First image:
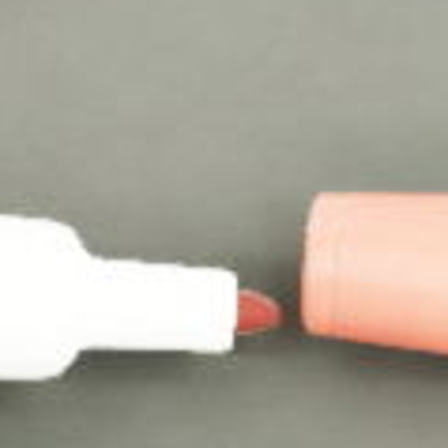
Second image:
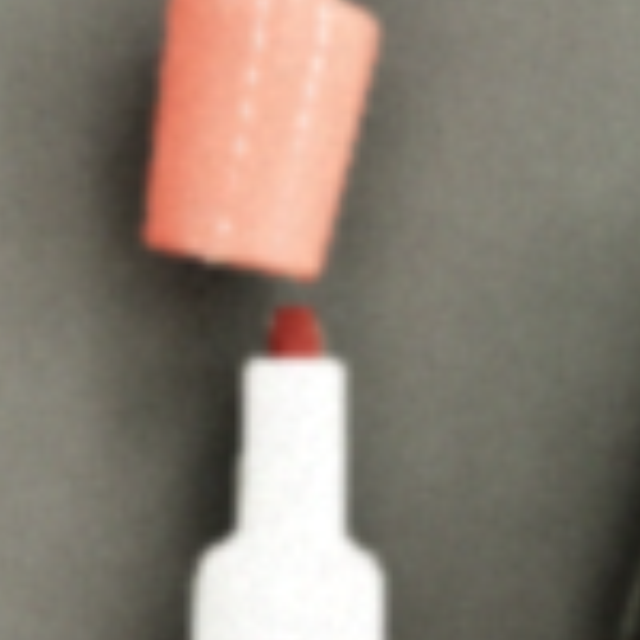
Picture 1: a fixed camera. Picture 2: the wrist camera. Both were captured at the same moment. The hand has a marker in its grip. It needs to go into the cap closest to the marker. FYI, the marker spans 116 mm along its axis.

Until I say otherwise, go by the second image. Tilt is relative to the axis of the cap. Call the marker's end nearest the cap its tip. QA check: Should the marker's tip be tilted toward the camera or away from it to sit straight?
The tip should be tilted 7° toward the camera.

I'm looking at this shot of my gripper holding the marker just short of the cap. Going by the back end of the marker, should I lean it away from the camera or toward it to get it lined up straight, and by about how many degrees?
Away from the camera, 7°

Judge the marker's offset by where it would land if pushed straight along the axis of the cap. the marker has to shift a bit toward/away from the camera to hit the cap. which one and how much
toward, 3 mm

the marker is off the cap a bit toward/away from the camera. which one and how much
away, 3 mm

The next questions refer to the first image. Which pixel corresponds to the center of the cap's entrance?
(311, 262)

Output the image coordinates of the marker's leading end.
(279, 314)

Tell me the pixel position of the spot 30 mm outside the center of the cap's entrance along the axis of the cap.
(46, 242)

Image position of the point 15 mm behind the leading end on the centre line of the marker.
(141, 305)

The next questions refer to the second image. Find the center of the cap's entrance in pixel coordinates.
(230, 262)

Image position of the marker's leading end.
(294, 306)

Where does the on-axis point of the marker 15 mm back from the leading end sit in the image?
(292, 469)

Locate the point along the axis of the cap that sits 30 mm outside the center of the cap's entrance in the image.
(168, 582)

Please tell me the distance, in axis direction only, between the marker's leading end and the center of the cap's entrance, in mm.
3

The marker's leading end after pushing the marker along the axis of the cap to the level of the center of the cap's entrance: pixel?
(300, 277)

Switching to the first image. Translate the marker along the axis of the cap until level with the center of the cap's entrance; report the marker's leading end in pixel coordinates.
(303, 316)
